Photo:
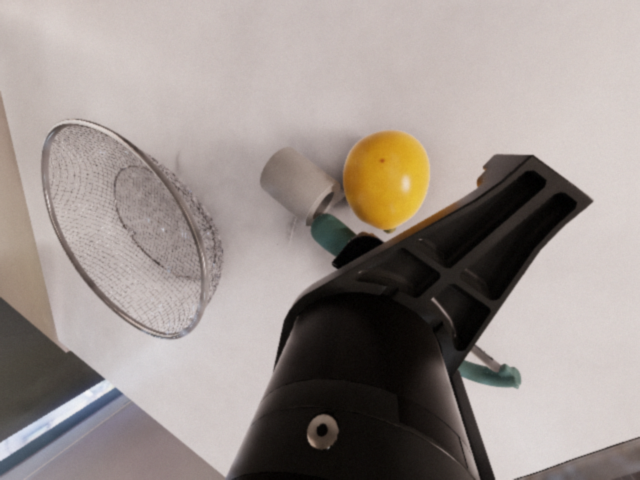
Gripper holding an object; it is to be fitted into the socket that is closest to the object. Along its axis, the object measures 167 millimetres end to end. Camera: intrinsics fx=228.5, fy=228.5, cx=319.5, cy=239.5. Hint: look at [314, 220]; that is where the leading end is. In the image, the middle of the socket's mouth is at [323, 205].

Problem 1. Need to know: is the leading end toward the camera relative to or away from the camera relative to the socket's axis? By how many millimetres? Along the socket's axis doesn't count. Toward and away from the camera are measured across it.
Can't tell exactly from this view: somewhere between 5.0 mm toward and 7.0 mm away. A closer look or another angle would help.
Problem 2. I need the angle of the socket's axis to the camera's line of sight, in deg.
74
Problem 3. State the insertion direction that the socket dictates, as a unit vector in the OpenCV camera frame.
[-0.75, -0.63, 0.20]
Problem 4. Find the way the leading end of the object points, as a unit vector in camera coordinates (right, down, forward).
[-0.74, -0.63, 0.23]
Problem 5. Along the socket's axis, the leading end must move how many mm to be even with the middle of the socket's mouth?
1.4 mm
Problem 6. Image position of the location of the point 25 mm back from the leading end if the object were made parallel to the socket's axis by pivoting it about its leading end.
[339, 240]
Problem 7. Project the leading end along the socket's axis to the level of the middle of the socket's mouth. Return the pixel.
[313, 219]
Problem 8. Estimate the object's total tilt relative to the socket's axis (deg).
2
